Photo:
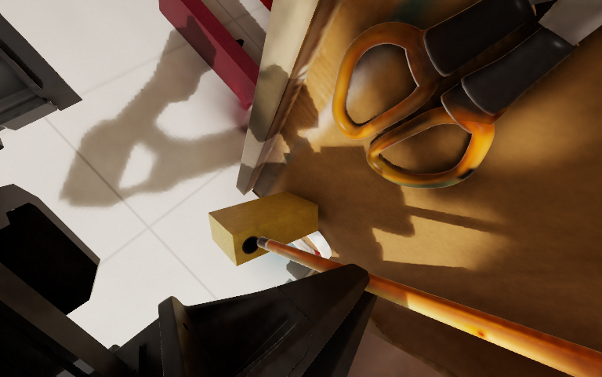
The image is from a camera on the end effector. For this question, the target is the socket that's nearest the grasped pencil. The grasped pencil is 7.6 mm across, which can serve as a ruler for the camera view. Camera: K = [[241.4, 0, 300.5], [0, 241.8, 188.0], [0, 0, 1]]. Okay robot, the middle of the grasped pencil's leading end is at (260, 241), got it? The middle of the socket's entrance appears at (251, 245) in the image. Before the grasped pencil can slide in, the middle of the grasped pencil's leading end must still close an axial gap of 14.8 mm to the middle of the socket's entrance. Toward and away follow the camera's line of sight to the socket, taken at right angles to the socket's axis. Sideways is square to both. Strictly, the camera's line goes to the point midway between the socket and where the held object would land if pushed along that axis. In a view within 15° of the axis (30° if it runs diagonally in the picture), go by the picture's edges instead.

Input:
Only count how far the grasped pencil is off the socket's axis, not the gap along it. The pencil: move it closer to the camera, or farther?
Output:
Farther

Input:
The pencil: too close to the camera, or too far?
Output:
Too close

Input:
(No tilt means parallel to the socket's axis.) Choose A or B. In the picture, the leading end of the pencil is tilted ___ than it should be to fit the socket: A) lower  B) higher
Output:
A

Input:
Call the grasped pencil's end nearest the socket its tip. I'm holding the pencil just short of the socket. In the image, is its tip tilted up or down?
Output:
Down

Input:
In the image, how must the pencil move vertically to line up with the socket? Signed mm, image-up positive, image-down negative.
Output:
-6 mm

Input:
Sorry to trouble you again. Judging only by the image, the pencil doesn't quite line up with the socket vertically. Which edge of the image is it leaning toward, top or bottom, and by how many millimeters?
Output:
Top, 6 mm

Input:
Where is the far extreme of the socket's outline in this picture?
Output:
(256, 249)

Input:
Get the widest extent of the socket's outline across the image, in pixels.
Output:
18

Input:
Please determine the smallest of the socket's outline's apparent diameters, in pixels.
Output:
13

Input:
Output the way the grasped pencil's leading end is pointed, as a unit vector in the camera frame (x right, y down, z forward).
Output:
[-0.66, -0.04, 0.75]

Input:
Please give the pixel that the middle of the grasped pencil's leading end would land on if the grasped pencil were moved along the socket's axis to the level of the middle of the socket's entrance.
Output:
(250, 233)

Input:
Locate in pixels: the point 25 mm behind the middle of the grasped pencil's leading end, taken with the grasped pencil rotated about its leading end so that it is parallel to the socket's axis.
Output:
(279, 256)
